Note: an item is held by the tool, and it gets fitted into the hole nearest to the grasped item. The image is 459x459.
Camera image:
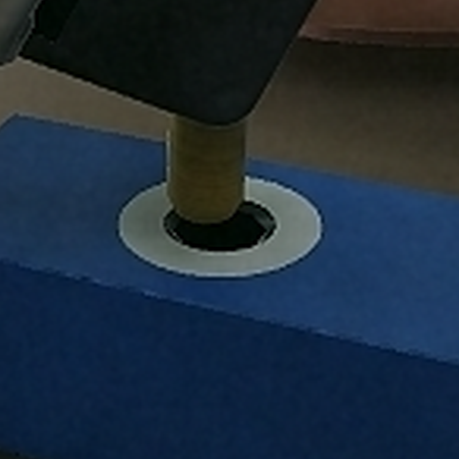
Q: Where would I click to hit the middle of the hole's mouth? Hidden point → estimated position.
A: (220, 223)
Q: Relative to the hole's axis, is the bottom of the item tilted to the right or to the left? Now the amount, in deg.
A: 2° left
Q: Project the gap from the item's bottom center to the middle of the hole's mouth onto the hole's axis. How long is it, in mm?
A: 2.0 mm
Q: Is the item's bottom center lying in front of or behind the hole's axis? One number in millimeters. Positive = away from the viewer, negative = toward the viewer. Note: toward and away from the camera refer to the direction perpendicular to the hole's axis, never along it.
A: -0.8
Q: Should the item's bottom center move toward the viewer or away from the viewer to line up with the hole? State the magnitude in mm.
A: 0.8 mm away
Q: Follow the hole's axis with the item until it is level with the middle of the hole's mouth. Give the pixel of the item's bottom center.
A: (204, 226)
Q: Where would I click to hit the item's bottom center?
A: (204, 208)
